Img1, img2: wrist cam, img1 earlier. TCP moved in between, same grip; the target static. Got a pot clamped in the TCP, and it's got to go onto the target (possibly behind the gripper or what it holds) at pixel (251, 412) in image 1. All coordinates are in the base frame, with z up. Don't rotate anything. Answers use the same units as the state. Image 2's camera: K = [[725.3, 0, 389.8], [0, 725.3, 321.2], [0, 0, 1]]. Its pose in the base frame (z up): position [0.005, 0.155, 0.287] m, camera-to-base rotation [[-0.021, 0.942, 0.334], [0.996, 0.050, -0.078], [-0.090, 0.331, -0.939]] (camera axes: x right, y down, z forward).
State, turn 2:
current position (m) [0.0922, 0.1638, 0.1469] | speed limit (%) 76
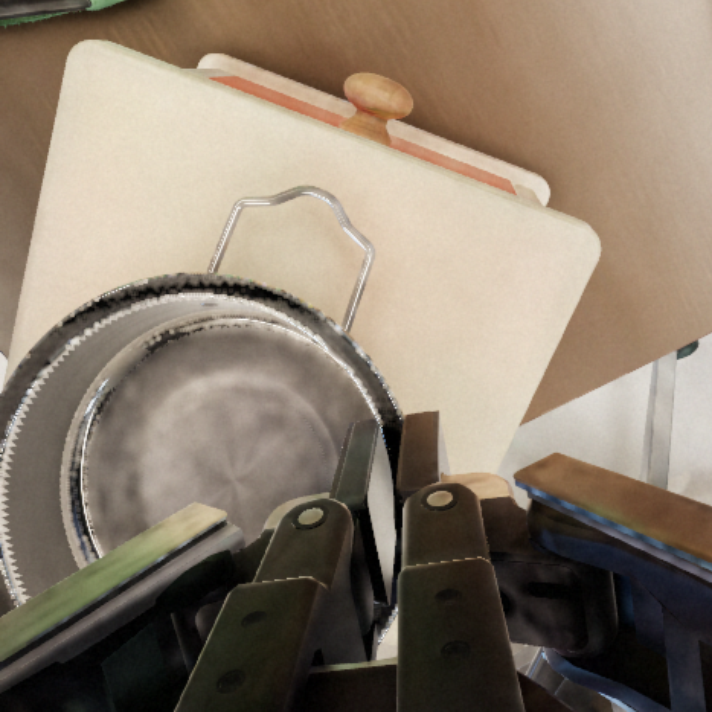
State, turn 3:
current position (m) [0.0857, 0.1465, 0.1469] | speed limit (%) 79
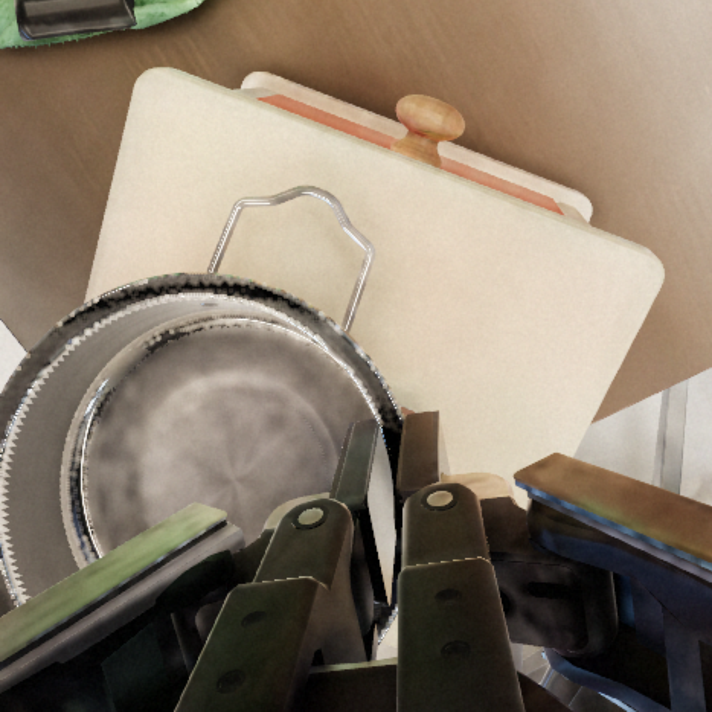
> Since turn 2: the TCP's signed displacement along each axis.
[-0.0065, -0.0173, 0.0000]
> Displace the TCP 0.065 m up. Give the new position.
[0.0857, 0.1465, 0.2119]
